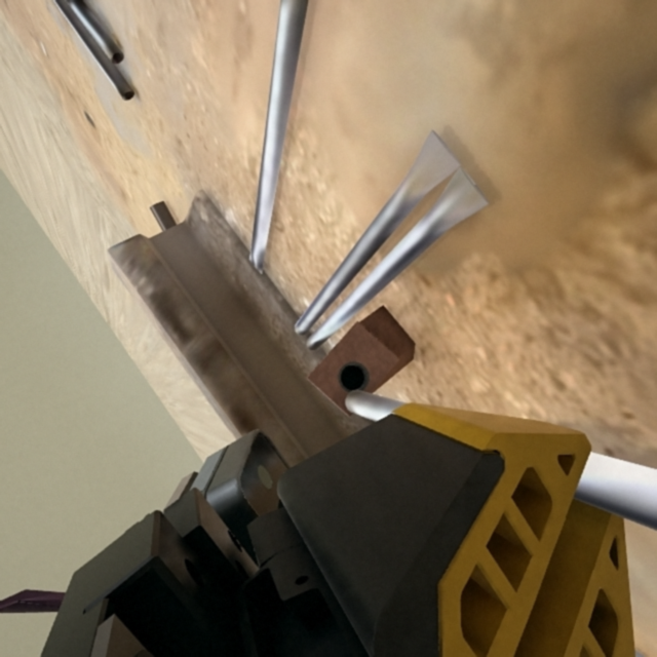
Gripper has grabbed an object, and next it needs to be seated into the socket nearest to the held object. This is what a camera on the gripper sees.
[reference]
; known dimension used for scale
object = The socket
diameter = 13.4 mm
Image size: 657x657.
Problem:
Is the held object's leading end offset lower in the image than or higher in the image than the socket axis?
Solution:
Lower
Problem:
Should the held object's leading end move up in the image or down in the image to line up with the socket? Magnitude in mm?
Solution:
11.9 mm up
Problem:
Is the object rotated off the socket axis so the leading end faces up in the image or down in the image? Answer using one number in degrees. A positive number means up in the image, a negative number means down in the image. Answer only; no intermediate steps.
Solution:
+6
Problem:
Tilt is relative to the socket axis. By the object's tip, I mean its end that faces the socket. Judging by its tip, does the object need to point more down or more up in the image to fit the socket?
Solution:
down
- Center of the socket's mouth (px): (353, 377)
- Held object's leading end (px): (355, 401)
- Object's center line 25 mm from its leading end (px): (380, 409)
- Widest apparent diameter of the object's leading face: 24 px
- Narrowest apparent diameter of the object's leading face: 21 px
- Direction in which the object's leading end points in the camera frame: [-0.36, 0.01, 0.93]
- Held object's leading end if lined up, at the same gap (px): (356, 376)
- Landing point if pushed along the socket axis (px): (353, 400)
